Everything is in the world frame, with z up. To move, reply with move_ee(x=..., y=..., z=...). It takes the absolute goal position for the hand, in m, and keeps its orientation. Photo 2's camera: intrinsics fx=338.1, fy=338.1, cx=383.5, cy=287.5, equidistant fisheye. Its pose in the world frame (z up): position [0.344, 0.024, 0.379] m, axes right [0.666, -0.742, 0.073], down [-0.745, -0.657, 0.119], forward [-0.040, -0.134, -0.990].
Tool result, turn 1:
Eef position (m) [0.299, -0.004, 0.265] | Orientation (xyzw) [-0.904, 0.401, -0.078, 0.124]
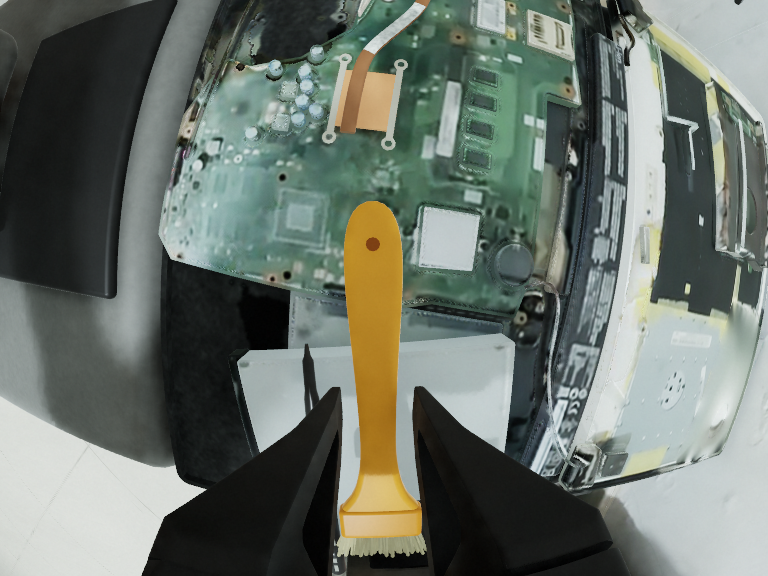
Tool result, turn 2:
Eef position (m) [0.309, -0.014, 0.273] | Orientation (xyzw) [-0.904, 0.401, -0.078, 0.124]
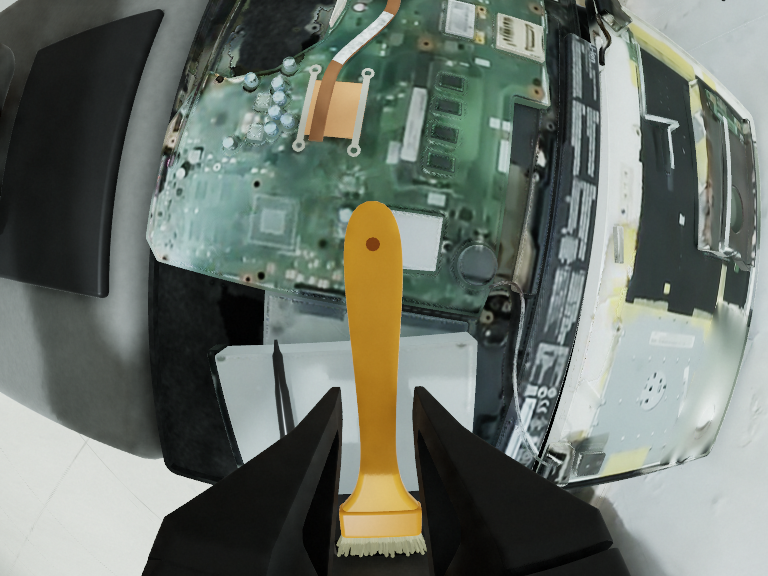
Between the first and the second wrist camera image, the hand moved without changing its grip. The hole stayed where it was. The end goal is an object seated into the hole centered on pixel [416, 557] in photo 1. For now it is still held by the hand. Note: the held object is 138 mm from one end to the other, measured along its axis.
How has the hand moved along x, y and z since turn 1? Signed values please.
[0.010, -0.010, 0.008]

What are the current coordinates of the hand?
[0.309, -0.014, 0.273]
